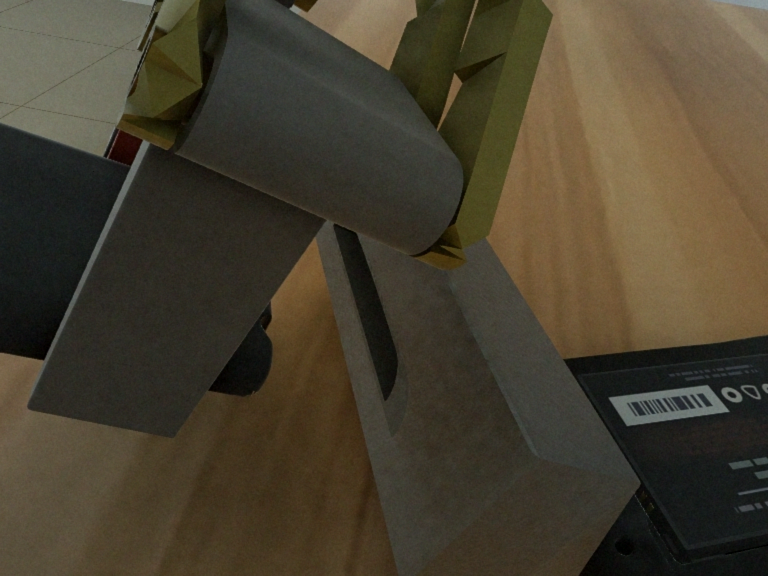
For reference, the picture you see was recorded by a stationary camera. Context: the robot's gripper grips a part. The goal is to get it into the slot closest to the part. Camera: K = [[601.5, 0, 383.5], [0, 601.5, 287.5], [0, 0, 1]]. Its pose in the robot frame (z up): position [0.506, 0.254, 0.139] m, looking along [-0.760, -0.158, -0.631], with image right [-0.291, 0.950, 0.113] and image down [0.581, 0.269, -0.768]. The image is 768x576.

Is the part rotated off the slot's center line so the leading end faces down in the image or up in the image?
up
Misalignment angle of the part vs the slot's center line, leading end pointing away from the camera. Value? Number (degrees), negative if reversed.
-2
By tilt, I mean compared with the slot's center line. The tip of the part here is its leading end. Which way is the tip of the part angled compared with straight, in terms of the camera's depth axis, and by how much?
Toward the camera, 2°
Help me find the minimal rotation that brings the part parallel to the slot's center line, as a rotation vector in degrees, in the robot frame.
[-3, -2, 0]
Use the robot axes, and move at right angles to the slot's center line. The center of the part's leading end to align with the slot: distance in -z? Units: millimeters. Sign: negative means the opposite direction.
-7.0
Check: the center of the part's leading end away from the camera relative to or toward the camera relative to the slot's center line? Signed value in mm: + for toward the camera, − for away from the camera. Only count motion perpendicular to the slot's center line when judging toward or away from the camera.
-3.4
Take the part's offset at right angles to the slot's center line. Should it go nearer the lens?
Yes
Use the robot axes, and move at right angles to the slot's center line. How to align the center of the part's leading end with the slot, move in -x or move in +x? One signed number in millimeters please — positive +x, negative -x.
-2.7
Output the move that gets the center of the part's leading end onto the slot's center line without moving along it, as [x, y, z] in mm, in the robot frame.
[-2.7, 2.5, 7.0]
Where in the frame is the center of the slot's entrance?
[362, 286]
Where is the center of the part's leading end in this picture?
[267, 285]
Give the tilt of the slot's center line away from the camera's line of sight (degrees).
63
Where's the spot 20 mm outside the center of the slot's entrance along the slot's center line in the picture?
[289, 259]
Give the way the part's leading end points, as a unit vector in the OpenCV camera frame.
[0.85, 0.26, 0.46]
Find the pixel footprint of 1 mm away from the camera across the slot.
1.9
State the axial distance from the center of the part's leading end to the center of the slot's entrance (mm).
21.7
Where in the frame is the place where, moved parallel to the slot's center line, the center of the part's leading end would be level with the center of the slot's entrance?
[347, 312]
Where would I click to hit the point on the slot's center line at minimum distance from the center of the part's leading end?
[282, 257]
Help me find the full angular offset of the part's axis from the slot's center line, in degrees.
4
